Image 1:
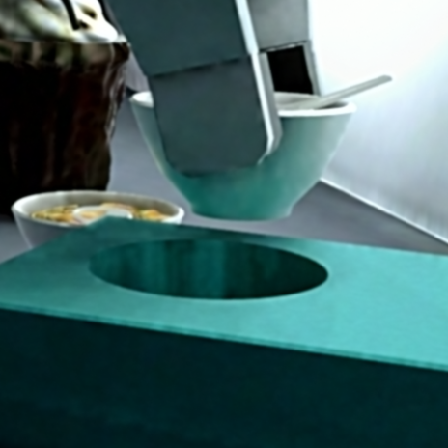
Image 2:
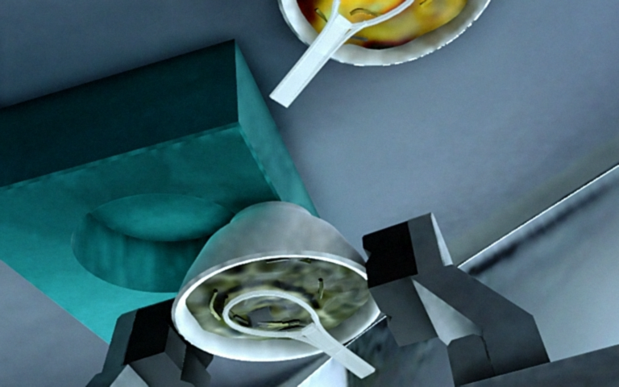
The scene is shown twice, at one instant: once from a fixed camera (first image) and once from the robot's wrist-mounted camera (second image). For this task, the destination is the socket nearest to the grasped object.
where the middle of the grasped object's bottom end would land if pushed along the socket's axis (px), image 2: [270, 212]
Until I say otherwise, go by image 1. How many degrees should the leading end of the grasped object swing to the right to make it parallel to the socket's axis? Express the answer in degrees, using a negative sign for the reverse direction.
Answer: -1
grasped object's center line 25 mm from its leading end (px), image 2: [280, 328]
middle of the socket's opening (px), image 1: [209, 267]
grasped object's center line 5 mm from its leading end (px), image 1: [241, 186]
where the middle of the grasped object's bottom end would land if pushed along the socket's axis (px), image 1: [239, 234]
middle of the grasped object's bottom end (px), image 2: [271, 228]
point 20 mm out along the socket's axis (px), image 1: [213, 154]
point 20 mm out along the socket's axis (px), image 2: [161, 324]
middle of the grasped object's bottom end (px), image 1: [240, 212]
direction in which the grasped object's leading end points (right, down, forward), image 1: [-0.04, 0.96, 0.27]
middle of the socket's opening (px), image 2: [164, 248]
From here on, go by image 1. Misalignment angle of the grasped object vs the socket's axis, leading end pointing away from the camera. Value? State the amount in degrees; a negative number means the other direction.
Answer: -1
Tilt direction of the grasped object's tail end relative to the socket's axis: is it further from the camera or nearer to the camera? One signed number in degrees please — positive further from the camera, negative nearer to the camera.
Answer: 1
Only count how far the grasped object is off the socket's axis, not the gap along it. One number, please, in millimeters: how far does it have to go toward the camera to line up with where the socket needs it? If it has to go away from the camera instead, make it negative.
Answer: +27.5 mm
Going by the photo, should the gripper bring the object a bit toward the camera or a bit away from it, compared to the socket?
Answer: A bit toward the camera, 27.5 mm.
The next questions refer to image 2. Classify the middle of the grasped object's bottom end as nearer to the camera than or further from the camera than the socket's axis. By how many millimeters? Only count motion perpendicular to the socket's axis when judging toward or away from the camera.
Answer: nearer, 13.3 mm
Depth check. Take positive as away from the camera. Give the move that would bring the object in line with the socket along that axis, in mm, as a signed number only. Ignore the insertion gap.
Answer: +13.3
